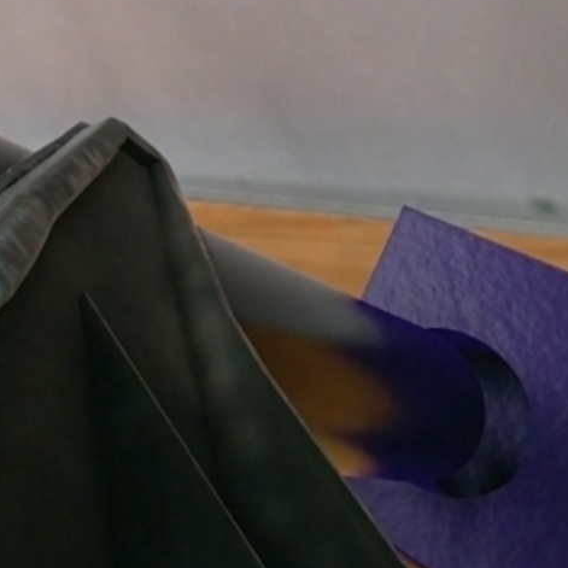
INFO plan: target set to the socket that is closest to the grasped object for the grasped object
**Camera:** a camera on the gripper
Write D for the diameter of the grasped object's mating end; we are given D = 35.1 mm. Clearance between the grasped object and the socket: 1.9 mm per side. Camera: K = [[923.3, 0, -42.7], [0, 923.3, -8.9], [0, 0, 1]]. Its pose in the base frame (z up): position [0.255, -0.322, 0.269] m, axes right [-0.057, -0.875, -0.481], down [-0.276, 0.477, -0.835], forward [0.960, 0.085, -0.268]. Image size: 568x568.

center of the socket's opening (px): (443, 409)
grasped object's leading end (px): (404, 400)
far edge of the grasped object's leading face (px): (335, 366)
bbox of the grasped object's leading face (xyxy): [331, 323, 487, 483]
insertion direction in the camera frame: [0.65, 0.44, 0.62]
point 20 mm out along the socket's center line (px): (415, 395)
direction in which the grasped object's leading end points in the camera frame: [0.65, 0.38, 0.65]
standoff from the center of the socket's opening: 16.4 mm
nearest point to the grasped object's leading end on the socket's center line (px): (420, 398)
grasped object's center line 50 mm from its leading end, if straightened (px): (319, 359)
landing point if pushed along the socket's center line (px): (427, 411)
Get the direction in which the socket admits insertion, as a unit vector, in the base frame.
[0.44, -0.31, -0.85]
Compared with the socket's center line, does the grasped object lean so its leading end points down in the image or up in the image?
up
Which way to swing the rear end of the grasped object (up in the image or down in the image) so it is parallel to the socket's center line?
up
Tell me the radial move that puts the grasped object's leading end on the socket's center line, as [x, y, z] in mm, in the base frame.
[-1.6, -3.2, 0.3]
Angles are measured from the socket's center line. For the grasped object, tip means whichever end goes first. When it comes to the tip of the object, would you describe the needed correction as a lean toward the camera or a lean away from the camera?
Toward
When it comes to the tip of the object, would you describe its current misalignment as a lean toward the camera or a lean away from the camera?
Away
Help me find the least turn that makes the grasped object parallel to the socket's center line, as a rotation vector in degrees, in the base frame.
[2, 3, 0]
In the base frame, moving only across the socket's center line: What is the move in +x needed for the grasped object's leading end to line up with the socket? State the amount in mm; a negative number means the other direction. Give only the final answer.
-1.6
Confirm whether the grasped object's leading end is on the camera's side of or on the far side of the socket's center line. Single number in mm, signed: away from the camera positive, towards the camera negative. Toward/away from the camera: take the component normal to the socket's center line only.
3.0
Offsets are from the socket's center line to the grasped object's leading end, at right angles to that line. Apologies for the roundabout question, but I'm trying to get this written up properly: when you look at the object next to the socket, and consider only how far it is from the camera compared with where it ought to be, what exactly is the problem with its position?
It's too far from the camera
